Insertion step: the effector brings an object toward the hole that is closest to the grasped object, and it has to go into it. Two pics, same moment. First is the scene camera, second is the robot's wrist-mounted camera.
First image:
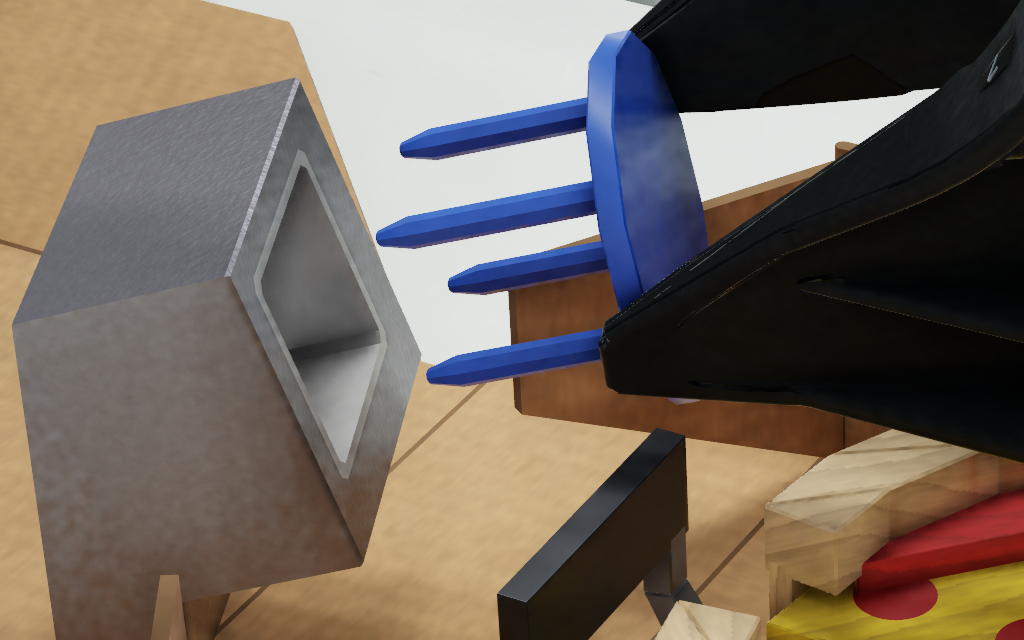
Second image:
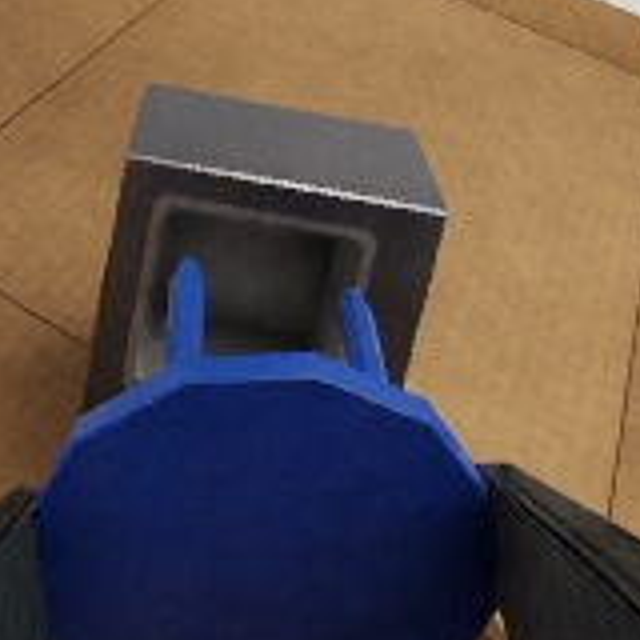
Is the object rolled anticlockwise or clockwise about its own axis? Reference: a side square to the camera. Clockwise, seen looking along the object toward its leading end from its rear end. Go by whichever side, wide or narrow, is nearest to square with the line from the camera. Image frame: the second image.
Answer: Clockwise
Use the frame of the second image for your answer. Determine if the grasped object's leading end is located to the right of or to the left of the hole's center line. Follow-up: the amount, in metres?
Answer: Right, 0.0009 m
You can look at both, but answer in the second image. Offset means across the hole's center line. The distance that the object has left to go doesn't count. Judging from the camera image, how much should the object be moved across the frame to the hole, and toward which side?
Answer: 0.9 mm toward the left
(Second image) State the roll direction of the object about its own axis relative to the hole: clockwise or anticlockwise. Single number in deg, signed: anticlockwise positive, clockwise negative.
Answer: -1
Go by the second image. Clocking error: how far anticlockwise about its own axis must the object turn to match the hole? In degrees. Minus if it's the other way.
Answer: 1
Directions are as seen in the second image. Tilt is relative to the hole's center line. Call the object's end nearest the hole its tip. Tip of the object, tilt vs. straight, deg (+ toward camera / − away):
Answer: 4°
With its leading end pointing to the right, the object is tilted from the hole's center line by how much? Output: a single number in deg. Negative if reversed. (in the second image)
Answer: -1
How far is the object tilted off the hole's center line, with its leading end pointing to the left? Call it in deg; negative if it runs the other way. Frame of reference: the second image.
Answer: 1
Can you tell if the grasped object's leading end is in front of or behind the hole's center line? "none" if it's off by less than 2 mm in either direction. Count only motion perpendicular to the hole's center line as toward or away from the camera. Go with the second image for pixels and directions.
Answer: In front
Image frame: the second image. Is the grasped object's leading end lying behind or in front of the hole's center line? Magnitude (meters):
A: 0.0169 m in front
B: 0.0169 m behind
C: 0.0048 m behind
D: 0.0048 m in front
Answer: D
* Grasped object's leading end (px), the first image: (414, 263)
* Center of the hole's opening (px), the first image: (322, 313)
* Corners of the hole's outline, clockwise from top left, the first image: (302, 159), (382, 337), (343, 469), (258, 286)
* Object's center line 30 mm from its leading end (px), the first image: (612, 225)
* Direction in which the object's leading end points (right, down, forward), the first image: [-0.95, 0.18, 0.25]
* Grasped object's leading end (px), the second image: (252, 347)
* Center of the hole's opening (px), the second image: (246, 312)
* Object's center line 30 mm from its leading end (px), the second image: (260, 515)
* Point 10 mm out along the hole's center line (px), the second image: (246, 349)
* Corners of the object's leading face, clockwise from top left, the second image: (180, 254), (361, 286), (320, 435), (148, 406)
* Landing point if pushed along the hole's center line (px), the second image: (252, 286)
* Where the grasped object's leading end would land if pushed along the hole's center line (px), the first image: (310, 286)
